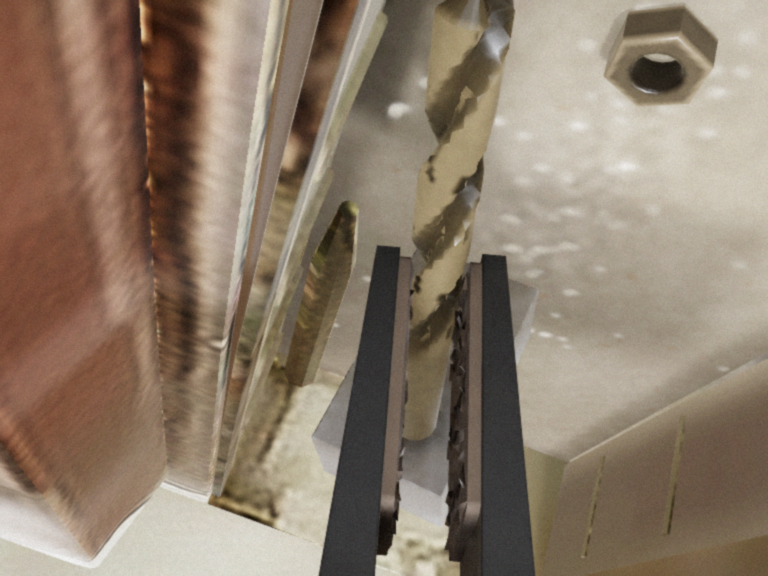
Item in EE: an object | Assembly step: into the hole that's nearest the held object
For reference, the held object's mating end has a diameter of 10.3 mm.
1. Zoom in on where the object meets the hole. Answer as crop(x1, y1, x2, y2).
crop(320, 310, 530, 520)
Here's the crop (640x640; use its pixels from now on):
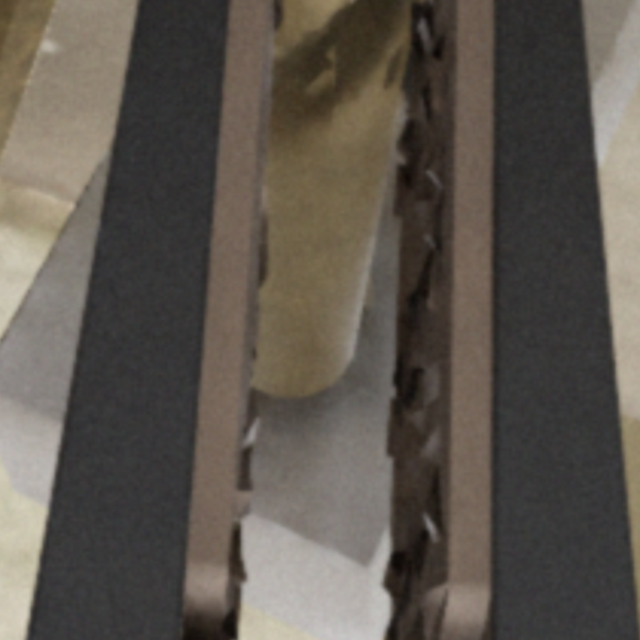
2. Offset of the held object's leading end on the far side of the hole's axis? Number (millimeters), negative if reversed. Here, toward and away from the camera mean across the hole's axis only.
-6.7
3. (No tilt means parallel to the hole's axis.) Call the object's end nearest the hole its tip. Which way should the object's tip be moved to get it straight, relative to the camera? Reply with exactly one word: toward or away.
away
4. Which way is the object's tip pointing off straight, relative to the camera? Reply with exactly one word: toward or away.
toward
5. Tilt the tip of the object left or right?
Right
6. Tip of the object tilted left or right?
Left
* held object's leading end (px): (287, 341)
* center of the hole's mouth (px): (304, 286)
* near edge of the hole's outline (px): (309, 351)
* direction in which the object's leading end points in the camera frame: [-0.04, 0.59, 0.81]
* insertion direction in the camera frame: [0.06, 0.50, 0.87]
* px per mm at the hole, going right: 12.3
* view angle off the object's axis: 27.4°
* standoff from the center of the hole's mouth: 5.4 mm
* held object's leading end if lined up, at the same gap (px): (302, 261)
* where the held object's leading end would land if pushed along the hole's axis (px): (289, 365)
